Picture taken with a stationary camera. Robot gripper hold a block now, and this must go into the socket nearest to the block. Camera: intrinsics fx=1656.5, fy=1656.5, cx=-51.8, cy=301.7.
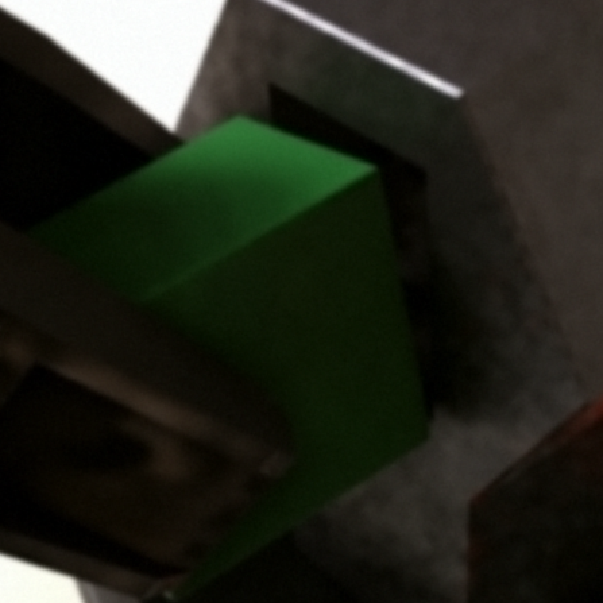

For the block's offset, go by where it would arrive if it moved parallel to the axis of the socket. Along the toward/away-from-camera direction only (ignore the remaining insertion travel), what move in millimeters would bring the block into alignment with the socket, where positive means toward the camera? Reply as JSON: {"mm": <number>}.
{"mm": 1.5}
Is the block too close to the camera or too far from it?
Too far
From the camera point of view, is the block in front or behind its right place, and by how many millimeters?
Behind, 1.5 mm
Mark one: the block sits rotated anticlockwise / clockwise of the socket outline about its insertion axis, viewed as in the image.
anticlockwise
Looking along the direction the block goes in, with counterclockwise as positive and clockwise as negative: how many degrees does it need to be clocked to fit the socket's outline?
-11°
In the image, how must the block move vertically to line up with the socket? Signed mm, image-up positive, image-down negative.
+1.2 mm
